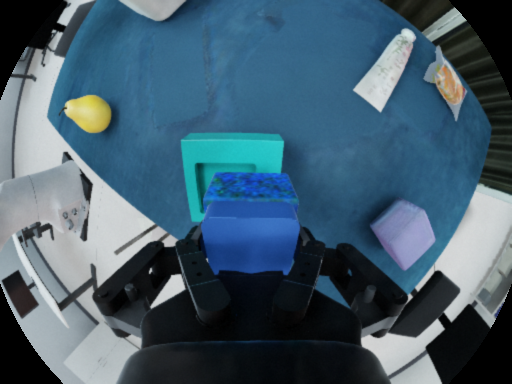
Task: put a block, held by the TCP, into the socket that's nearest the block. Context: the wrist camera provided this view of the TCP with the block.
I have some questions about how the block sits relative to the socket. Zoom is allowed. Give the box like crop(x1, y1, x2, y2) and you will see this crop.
crop(130, 60, 340, 270)
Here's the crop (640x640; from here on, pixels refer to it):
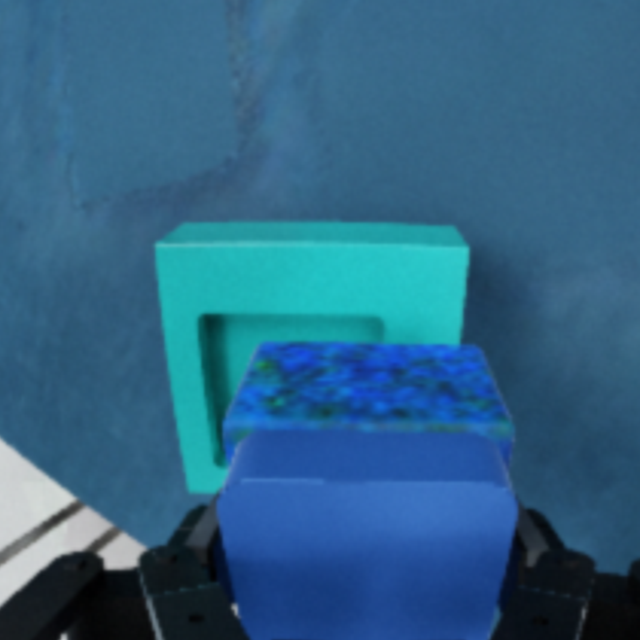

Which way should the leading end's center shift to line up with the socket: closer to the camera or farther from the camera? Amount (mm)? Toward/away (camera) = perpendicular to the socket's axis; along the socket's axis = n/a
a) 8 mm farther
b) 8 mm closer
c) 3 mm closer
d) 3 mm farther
a

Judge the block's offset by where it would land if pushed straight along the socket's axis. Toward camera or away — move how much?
8 mm away from the camera.

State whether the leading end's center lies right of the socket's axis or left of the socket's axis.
right
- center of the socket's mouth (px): [291, 398]
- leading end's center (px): [367, 441]
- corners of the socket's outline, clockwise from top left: [195, 313], [385, 315], [377, 472], [214, 467]
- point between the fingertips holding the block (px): [366, 525]
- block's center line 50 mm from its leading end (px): [366, 556]
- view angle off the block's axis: 33°
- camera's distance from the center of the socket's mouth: 20.8 cm
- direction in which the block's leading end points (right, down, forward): [-0.02, -0.48, 0.88]
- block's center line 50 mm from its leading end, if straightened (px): [369, 558]
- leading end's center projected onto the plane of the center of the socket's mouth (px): [366, 385]
